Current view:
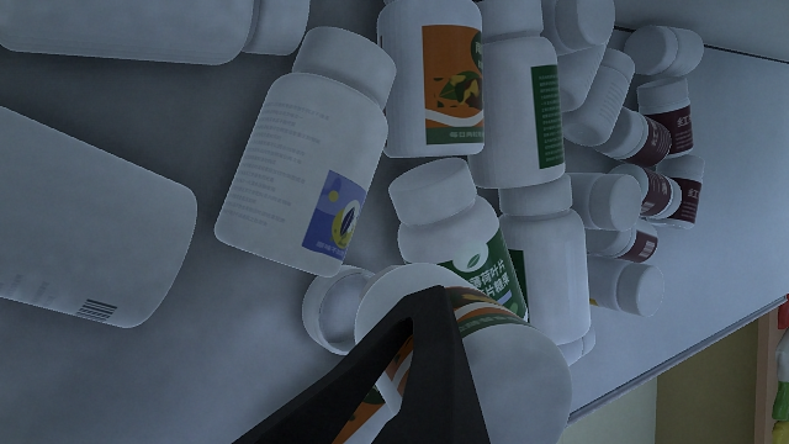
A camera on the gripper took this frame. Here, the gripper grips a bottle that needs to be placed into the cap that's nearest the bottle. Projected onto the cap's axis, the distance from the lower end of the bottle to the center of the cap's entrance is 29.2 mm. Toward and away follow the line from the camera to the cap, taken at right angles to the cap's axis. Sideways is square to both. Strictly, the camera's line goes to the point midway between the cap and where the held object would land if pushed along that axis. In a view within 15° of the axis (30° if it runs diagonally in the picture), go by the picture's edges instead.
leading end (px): [397, 304]
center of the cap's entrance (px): [354, 312]
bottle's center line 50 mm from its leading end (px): [451, 362]
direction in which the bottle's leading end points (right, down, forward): [-0.33, -0.21, 0.92]
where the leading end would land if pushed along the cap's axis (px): [360, 290]
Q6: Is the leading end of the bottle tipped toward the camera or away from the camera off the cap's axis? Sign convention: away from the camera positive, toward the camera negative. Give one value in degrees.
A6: 11
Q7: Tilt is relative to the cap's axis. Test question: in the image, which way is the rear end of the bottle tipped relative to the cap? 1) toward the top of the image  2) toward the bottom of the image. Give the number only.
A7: 2
